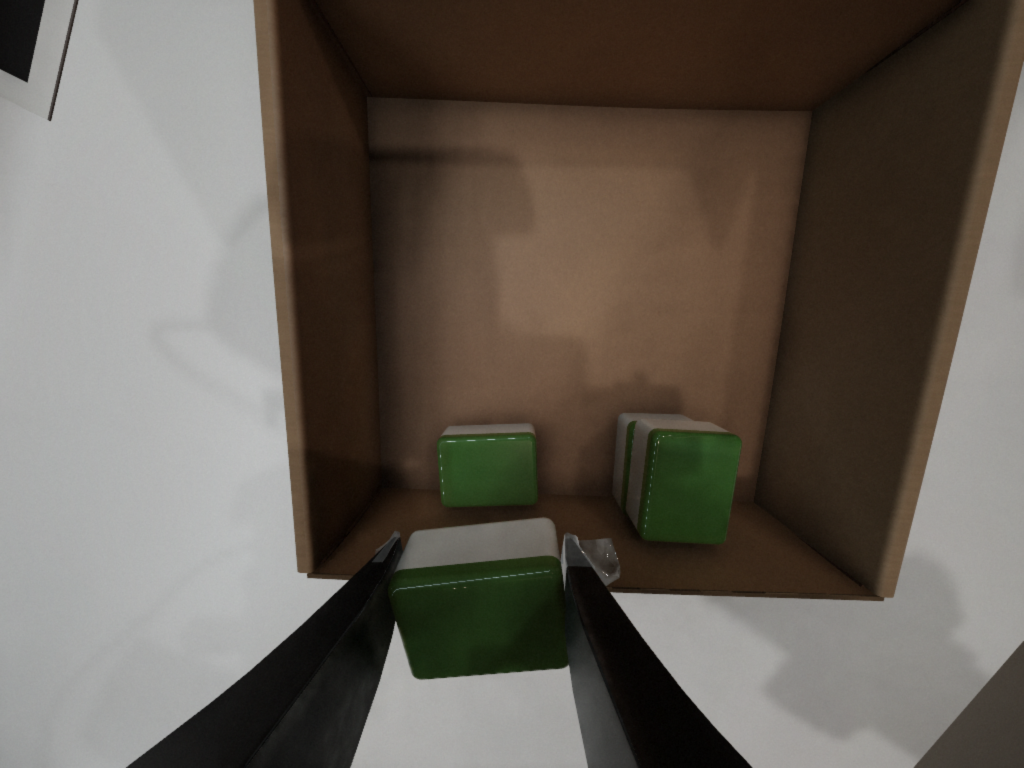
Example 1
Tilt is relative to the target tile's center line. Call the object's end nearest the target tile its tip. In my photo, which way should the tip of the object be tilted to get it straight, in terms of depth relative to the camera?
Away from the camera
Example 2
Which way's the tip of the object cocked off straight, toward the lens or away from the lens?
Toward
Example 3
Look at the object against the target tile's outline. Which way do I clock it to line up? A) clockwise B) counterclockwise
A
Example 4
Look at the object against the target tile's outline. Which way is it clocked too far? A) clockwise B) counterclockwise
B
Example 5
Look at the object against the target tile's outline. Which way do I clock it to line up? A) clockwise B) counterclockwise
A
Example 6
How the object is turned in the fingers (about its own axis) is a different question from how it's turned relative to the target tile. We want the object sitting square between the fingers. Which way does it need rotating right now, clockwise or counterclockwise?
It needs rotating clockwise, by 7°.
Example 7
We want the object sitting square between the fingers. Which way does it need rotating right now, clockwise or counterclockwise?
It needs rotating clockwise, by 7°.
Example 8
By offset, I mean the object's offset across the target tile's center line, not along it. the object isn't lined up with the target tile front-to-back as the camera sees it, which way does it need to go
forward, toward the camera
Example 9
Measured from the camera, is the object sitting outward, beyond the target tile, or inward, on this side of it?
Outward
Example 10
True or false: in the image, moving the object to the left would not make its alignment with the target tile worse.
True
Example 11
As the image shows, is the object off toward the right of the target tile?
Yes
